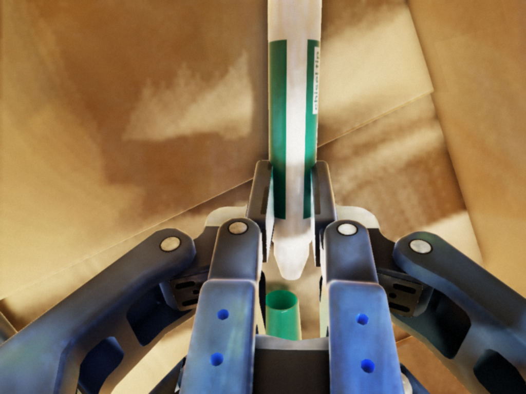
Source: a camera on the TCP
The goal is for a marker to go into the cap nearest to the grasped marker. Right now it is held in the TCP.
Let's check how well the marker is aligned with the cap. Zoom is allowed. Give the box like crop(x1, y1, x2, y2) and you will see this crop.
crop(200, 154, 440, 394)
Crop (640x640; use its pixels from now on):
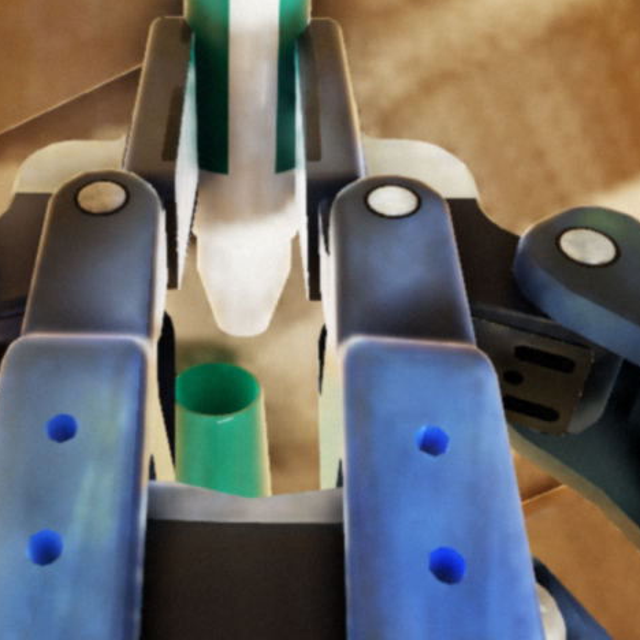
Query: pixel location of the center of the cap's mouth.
x=215, y=388
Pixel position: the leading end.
x=242, y=323
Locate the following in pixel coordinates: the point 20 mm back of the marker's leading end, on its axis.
x=244, y=206
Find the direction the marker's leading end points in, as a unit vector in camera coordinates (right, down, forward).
[0.01, 0.96, 0.29]
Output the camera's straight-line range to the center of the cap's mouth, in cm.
16.4 cm
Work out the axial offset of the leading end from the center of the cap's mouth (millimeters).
18.1
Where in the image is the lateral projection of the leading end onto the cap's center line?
x=213, y=297
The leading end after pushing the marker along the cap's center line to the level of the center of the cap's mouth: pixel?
x=243, y=417
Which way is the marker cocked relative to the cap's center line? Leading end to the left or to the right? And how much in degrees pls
1° left
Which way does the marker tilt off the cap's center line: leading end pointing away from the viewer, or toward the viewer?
Toward
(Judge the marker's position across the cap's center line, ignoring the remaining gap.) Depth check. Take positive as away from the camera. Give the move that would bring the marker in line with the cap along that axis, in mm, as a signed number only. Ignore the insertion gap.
+7.9
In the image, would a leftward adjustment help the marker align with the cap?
Yes
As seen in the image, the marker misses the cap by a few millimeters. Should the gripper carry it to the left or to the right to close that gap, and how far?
To the left, 4.7 mm
